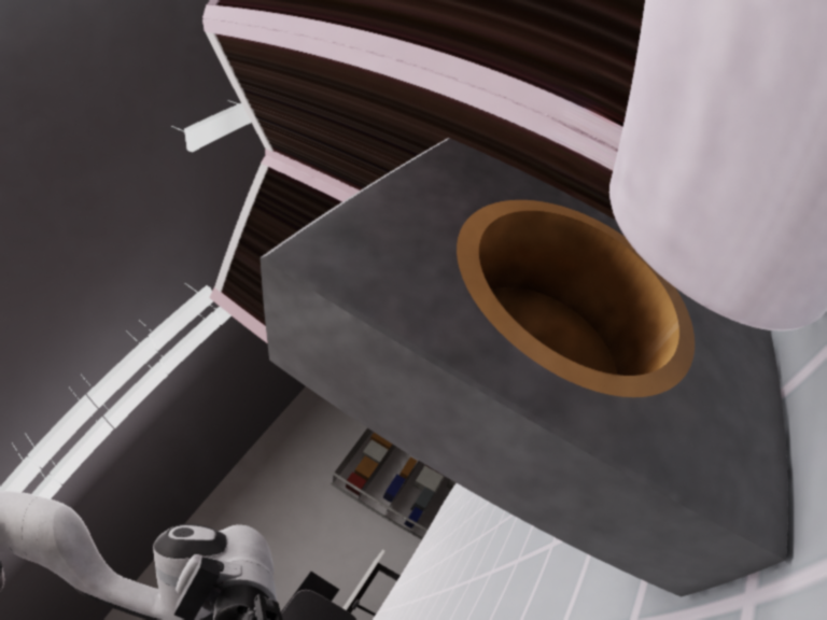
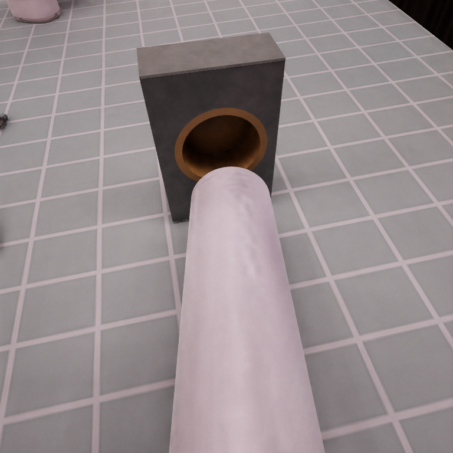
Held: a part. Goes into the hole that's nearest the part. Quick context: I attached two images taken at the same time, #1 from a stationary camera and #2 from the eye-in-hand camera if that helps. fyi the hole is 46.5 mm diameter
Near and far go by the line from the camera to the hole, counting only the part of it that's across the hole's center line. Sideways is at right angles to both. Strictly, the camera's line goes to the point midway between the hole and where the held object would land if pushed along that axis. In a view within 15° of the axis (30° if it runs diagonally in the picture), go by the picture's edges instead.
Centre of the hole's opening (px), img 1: (586, 280)
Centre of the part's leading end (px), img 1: (724, 232)
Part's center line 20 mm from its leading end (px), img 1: (766, 134)
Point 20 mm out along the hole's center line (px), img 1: (633, 200)
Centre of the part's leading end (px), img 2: (230, 199)
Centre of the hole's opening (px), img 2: (221, 149)
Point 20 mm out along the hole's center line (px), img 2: (228, 172)
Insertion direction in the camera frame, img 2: [-0.20, -0.76, 0.62]
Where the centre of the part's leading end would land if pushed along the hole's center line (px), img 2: (222, 172)
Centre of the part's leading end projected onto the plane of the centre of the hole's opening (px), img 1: (657, 322)

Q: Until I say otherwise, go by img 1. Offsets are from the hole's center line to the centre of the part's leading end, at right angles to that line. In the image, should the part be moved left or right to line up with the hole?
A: Left

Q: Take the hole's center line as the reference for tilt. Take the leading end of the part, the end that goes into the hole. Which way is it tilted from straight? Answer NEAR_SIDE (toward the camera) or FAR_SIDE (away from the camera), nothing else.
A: FAR_SIDE

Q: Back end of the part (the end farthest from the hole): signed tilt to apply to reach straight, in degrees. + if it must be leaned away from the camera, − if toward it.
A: 12°

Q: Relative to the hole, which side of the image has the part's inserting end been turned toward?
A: Right

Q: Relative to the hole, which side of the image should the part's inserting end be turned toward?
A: Left

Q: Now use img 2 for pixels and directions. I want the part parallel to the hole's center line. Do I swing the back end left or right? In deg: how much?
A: Right, 7 degrees

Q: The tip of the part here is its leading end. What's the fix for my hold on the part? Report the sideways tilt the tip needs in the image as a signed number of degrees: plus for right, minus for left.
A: -7°
